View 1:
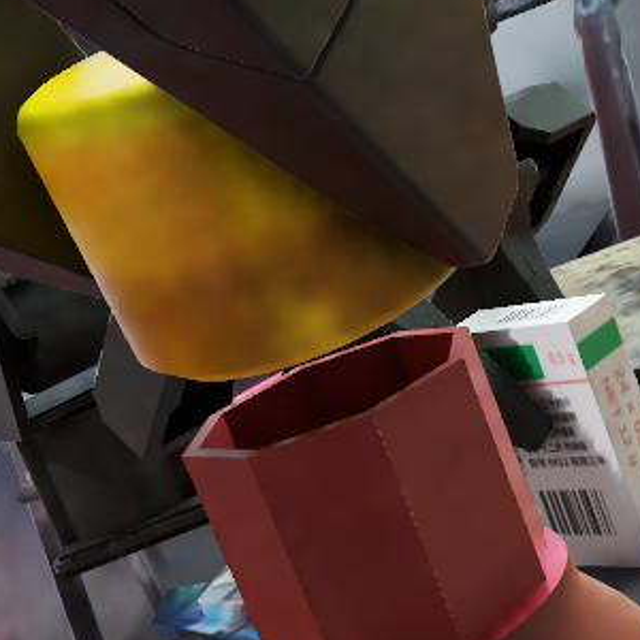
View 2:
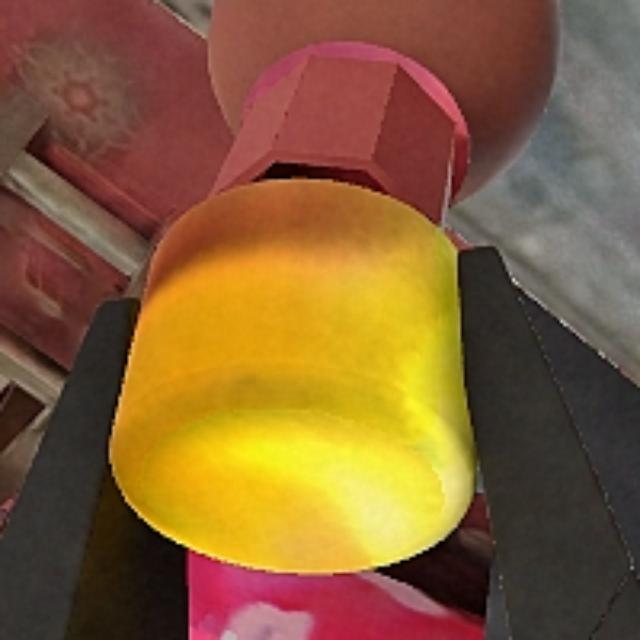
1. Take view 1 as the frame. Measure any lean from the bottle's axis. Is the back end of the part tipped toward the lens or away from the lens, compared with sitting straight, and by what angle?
Toward the lens, 10°

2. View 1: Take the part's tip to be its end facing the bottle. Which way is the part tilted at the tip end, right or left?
Right

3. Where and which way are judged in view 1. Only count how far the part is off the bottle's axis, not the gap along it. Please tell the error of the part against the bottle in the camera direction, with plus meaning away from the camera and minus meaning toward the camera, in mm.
+0.8 mm

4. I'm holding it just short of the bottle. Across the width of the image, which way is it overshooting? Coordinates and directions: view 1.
To the right.
